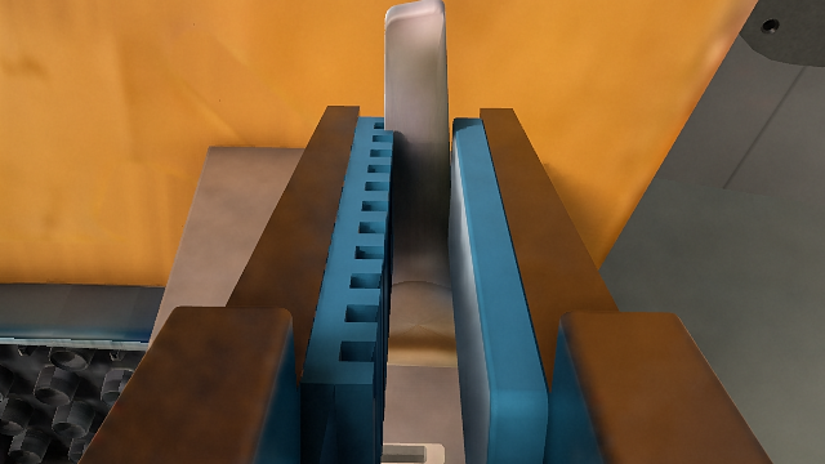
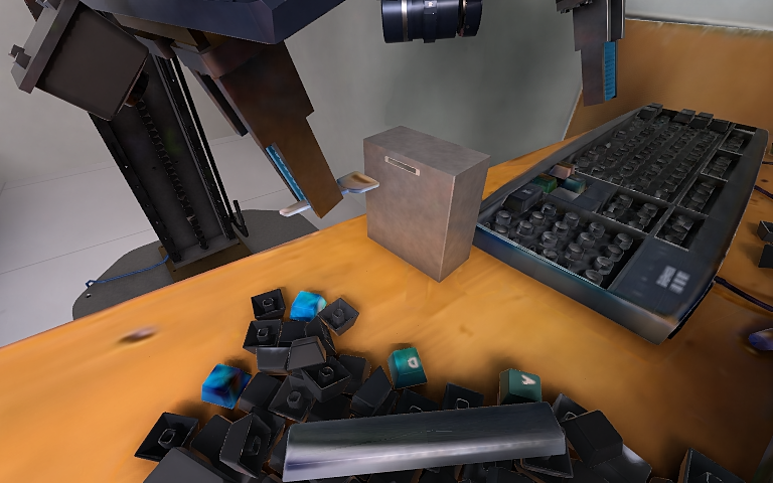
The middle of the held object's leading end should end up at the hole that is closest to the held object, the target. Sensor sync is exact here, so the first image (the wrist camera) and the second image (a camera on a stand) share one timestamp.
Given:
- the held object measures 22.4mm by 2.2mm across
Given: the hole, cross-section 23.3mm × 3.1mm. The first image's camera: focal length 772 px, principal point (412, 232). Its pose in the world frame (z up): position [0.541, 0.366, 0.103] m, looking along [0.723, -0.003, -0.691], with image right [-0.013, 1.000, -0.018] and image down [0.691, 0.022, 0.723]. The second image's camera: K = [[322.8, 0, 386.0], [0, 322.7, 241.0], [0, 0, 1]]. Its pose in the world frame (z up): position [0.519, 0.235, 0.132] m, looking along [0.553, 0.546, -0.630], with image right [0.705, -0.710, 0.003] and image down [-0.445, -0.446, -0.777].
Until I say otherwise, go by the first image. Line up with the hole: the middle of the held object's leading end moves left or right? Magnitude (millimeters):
left, 10.3 mm

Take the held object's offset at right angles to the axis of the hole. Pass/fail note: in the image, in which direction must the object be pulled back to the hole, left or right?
Left

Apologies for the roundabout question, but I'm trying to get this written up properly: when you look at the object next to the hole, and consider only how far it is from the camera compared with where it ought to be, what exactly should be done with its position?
Move it closer to the camera

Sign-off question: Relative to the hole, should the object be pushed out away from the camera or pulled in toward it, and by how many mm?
In toward the camera, 4.3 mm

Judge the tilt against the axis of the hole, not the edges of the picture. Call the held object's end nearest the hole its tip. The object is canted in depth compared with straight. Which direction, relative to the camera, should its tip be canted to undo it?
Toward the camera

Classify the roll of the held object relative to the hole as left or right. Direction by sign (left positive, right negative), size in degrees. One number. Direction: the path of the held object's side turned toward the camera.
0

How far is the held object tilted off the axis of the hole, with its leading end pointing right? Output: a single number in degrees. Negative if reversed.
1

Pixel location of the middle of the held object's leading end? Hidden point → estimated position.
(419, 362)

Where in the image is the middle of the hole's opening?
(354, 453)

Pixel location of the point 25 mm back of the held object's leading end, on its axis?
(420, 254)

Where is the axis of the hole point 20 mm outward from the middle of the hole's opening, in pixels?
(348, 384)

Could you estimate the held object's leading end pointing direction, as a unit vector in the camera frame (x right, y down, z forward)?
[0.00, 0.66, 0.75]

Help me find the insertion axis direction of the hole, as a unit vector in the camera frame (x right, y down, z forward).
[-0.01, 0.69, 0.72]

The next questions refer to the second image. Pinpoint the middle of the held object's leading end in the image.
(368, 177)

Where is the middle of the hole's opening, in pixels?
(401, 165)

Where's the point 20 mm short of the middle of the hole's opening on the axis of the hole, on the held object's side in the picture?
(378, 176)

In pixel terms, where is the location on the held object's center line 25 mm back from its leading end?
(336, 190)

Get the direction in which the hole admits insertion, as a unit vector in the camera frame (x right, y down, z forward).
[0.70, -0.45, 0.55]

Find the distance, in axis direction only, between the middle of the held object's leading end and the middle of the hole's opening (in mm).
18.6 mm

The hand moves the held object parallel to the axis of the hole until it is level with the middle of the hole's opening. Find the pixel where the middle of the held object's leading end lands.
(389, 167)

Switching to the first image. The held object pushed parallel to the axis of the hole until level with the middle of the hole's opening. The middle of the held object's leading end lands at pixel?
(417, 427)

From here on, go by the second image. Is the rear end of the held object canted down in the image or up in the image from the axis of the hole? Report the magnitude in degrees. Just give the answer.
up, 1°
